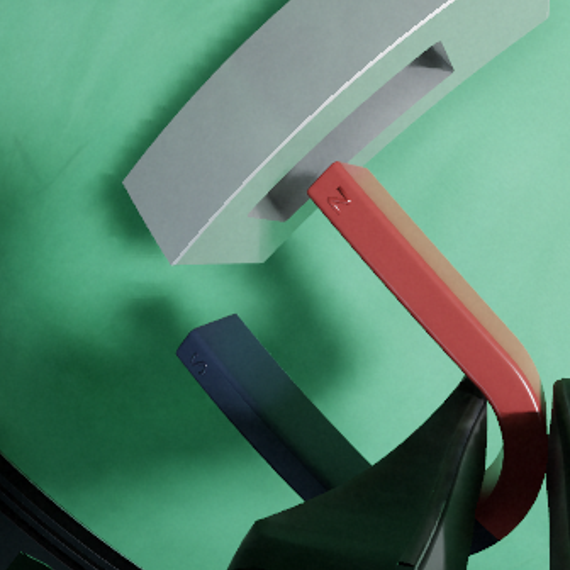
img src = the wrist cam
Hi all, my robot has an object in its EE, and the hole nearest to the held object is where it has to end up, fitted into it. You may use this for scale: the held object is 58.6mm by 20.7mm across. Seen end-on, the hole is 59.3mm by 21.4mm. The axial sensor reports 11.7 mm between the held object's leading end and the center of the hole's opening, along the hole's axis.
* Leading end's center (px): (263, 258)
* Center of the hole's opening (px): (352, 136)
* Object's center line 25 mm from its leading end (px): (334, 342)
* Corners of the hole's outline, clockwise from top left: (245, 216), (440, 38), (454, 71), (285, 222)
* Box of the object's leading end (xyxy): [170, 158, 367, 351]
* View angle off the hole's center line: 67 degrees
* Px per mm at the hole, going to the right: 4.2
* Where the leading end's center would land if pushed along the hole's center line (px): (236, 219)
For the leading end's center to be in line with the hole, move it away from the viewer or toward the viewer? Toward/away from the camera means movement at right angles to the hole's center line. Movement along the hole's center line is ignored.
Away
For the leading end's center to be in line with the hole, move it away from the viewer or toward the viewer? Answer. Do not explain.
Away
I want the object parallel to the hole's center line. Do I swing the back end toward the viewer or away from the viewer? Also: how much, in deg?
3 degrees toward
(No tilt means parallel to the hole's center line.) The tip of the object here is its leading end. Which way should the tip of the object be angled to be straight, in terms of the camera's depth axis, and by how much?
Away from the camera, 3°
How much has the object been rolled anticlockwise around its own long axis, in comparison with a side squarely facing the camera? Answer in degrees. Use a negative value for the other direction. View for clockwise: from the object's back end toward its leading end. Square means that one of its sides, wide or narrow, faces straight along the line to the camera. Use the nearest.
26
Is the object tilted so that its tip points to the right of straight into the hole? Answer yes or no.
no
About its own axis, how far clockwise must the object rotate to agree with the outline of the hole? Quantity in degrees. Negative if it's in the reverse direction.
3
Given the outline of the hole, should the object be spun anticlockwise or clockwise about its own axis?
Clockwise
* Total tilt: 4 degrees
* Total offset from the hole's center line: 34 mm
